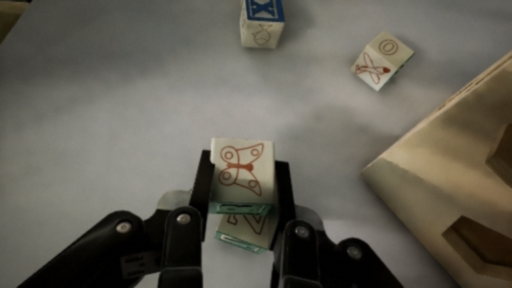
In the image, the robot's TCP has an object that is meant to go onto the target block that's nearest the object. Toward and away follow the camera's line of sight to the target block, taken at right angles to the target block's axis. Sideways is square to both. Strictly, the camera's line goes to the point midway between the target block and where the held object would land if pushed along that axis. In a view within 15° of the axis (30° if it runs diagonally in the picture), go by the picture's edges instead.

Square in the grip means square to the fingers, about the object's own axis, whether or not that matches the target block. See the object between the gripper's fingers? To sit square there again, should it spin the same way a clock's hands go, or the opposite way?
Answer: It should spin the same way as a clock's hands, by 5°.
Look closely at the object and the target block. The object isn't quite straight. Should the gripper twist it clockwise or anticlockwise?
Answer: clockwise
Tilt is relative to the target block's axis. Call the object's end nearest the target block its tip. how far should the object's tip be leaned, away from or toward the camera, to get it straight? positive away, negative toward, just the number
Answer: -2°
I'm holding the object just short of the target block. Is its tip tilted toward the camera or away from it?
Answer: Away from the camera.
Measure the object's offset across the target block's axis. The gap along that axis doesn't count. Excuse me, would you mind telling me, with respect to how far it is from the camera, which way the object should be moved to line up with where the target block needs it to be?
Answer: Nearer the camera
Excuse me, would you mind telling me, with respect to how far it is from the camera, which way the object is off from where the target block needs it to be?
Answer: Too far from the camera
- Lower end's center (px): (237, 186)
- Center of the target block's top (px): (251, 212)
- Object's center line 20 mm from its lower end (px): (241, 175)
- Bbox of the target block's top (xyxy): [214, 178, 284, 250]
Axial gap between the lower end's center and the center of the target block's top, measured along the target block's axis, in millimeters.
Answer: Unclear when looking along the axis: about 0 to 16 mm. A side view would settle it.
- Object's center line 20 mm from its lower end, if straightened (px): (241, 174)
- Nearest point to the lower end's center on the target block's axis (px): (252, 210)
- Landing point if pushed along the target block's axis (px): (236, 189)
